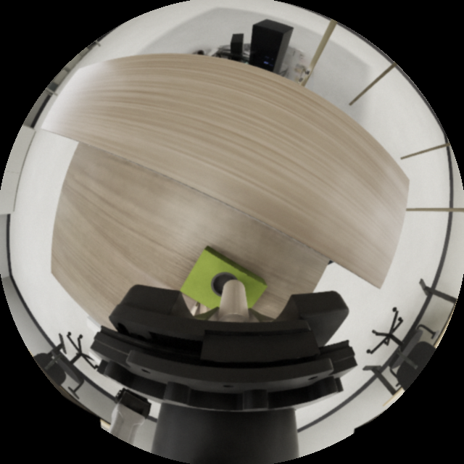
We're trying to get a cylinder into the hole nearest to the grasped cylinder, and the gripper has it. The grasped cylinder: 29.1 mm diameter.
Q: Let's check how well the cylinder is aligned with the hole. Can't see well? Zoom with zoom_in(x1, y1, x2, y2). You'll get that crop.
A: zoom_in(170, 250, 270, 350)
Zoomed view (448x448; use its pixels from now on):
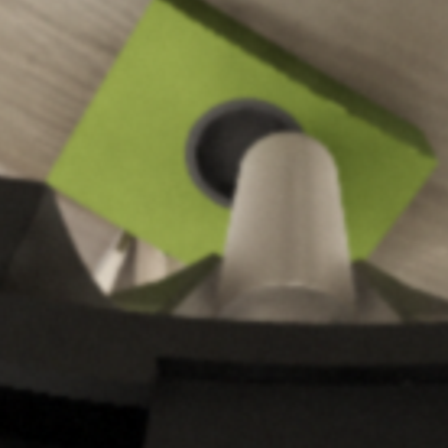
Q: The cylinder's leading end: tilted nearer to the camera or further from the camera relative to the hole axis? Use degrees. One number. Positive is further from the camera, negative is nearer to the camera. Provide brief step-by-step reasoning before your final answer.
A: If it were straight, the cylinder would be seen about 25° from end-on
It's seen about 22° from end-on
Its back end leans 25 - 22 = 3° nearer to the camera, so its leading end points further from the camera
Answer: +3
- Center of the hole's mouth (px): (247, 156)
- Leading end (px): (288, 176)
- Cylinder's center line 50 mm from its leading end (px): (286, 253)
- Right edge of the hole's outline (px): (299, 159)
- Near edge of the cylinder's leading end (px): (290, 131)
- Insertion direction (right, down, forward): [0.00, -0.08, 1.00]
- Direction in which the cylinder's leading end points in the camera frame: [0.02, -0.03, 1.00]
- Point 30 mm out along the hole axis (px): (242, 198)
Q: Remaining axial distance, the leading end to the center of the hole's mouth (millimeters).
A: Hard to tell at this size: about 8 to 33 mm. A closer look would help.
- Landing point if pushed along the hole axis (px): (287, 156)
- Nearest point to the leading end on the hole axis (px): (245, 177)
